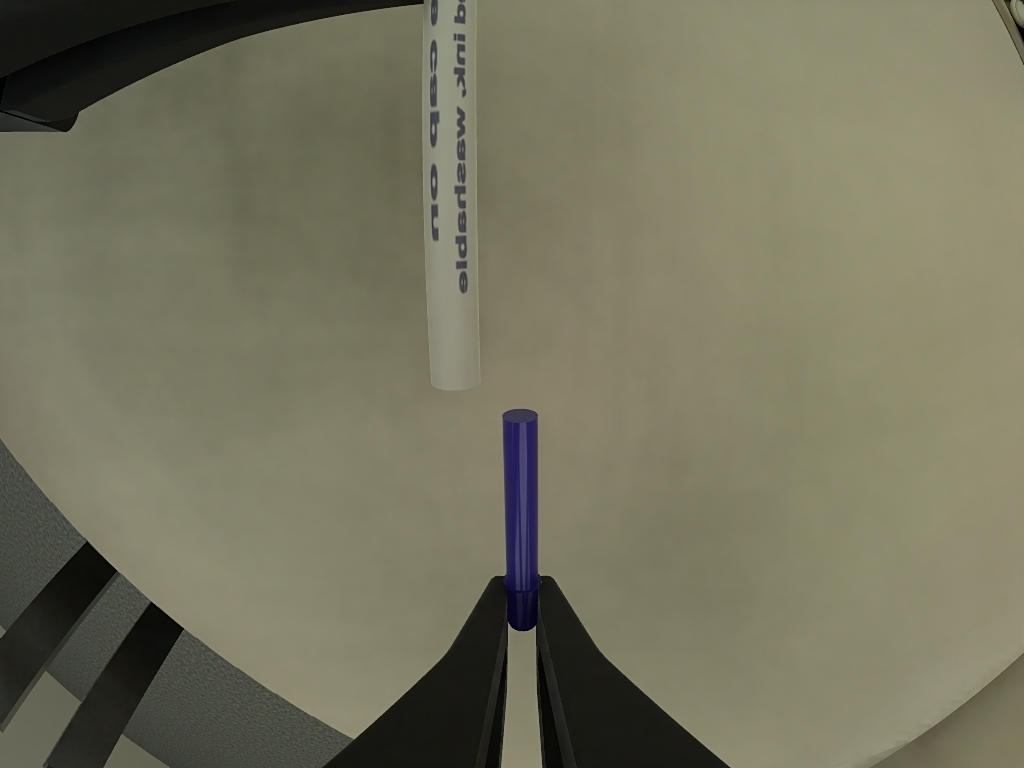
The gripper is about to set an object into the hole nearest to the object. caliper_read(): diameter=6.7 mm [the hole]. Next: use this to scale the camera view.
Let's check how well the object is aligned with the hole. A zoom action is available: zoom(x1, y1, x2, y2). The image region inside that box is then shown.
zoom(410, 310, 670, 570)
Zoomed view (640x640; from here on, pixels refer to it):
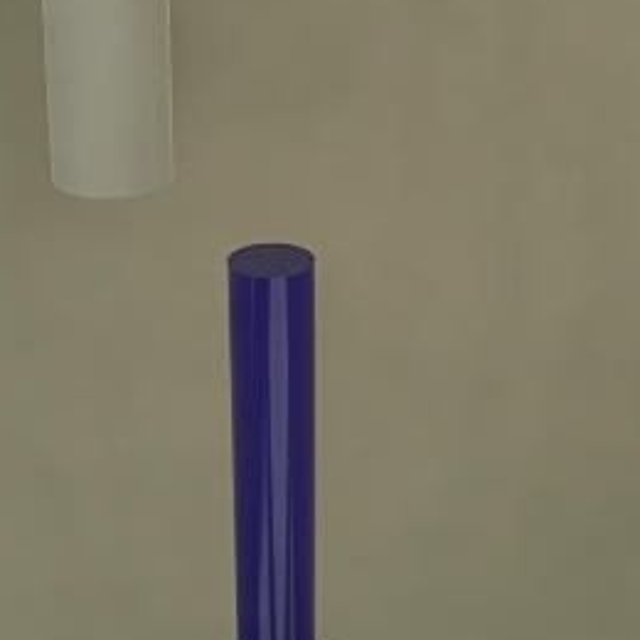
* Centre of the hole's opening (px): (113, 176)
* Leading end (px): (270, 259)
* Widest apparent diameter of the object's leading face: 89 px
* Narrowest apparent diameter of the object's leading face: 35 px
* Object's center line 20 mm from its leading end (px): (274, 503)
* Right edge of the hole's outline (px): (163, 175)
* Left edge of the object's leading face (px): (226, 261)
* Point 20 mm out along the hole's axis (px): (126, 431)
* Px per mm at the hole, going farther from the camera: 5.1
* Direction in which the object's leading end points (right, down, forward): [-0.02, -0.94, -0.34]
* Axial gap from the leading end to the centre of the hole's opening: 5.7 mm
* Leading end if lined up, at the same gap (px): (116, 253)
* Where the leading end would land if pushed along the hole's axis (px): (271, 181)
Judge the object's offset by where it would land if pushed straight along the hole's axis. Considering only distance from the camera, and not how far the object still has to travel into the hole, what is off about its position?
It is too close to the camera
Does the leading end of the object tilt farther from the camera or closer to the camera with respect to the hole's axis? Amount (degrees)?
1 deg farther
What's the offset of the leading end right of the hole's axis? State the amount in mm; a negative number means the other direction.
10.5
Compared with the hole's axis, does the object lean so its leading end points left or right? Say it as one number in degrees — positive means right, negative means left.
-1
